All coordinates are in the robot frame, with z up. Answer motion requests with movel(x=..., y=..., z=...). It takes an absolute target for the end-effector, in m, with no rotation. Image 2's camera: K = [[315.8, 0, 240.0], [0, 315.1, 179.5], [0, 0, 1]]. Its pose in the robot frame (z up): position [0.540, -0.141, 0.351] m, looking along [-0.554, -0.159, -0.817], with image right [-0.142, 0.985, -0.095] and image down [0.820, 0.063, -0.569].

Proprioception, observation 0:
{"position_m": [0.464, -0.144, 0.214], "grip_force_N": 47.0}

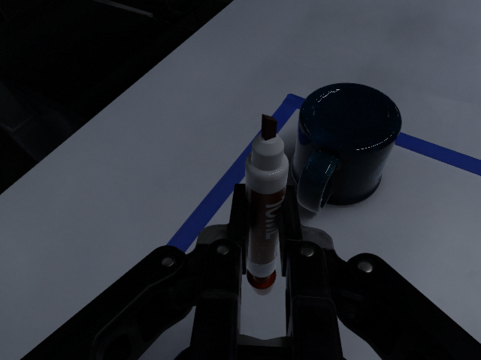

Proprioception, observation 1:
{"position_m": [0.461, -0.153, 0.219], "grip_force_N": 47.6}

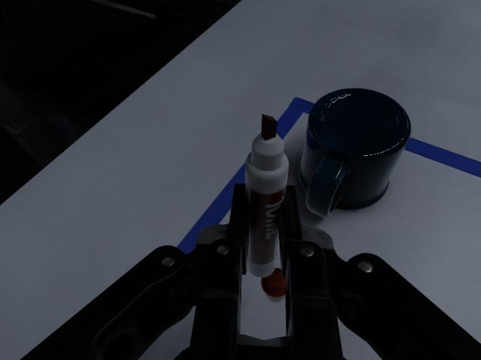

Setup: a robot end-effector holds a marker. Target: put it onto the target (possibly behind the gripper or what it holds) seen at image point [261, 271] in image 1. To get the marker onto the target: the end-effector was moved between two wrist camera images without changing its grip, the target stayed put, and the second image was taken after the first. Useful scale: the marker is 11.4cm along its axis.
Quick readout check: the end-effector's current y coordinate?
-0.153
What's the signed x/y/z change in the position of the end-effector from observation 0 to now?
[-0.003, -0.009, 0.005]
